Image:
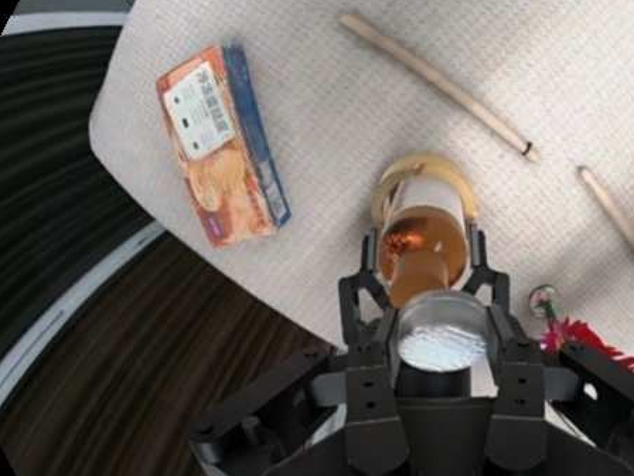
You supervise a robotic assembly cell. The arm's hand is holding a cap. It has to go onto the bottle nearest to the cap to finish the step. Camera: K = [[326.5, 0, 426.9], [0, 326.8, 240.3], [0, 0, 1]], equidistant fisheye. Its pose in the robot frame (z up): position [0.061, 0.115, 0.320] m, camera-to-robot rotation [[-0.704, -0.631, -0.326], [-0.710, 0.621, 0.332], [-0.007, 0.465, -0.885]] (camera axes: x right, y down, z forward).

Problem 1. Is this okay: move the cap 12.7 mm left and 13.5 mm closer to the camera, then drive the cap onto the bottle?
No. That move goes the wrong way. Tilt the cap's back end 12 deg closer to the camera, pivoting on its leading end. Move the cap 12.7 mm left and 13.5 mm farther from the camera. Then slide it straight on.
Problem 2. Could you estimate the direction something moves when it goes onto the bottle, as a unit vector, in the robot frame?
[0.00, 0.00, -1.00]
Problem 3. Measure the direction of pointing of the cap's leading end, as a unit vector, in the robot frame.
[0.15, -0.15, -0.98]
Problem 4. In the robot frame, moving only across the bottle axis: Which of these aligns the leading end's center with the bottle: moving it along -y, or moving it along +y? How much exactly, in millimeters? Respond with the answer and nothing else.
+y, 18.5 mm
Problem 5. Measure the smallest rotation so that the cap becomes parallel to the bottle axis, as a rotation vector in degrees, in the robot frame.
[9, 9, 0]
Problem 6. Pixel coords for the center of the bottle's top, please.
[418, 296]
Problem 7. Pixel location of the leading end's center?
[443, 317]
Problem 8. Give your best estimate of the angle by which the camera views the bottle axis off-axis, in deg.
37 deg
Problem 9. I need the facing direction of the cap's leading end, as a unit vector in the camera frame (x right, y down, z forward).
[0.01, -0.64, 0.77]
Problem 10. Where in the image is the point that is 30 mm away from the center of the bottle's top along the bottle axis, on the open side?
[416, 332]
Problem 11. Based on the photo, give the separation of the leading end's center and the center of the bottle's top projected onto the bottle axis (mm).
34.0 mm
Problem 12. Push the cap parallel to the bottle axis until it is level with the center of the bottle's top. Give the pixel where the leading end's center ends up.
[441, 276]
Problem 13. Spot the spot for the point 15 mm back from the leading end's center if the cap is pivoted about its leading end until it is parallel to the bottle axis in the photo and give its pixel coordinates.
[444, 339]
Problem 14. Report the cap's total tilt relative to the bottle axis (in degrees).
12 deg
